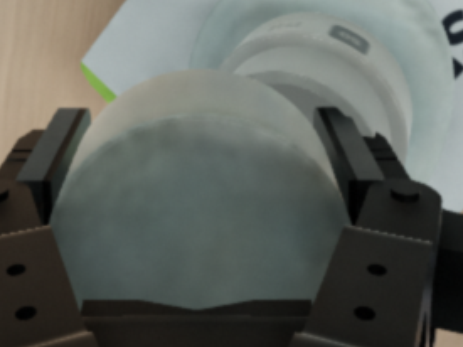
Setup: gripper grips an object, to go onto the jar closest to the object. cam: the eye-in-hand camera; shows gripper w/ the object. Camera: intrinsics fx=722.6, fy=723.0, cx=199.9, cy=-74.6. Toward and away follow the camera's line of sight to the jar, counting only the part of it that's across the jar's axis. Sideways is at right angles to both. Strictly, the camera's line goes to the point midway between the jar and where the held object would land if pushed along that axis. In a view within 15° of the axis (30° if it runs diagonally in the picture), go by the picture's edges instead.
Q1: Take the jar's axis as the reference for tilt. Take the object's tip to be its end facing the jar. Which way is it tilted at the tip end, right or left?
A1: left
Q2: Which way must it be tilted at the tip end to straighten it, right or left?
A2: right
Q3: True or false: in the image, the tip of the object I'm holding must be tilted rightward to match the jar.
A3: True
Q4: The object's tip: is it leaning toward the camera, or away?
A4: away
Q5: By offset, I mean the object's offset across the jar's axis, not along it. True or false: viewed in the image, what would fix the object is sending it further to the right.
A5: True
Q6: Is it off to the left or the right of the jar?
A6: left
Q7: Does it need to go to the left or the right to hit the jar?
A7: right
